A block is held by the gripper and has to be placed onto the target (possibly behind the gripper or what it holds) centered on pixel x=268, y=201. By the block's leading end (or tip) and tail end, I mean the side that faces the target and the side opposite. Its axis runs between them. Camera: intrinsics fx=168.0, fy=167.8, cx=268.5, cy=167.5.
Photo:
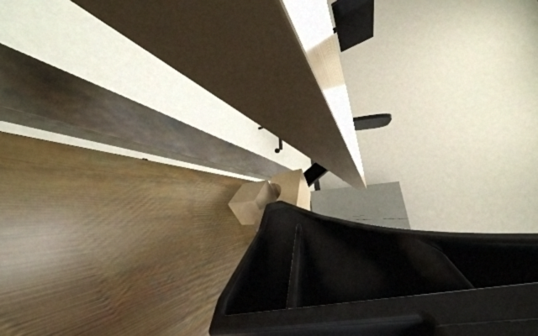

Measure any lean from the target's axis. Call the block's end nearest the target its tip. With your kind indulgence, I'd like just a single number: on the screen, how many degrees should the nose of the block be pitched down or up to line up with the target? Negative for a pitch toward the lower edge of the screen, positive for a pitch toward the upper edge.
+3°
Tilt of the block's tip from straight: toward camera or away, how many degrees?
Toward, 5°
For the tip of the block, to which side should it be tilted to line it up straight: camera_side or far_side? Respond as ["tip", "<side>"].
["tip", "far_side"]
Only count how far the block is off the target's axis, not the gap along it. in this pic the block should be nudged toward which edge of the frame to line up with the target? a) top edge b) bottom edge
a
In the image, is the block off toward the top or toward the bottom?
Bottom
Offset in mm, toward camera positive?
3.1 mm
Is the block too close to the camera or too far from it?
Too close
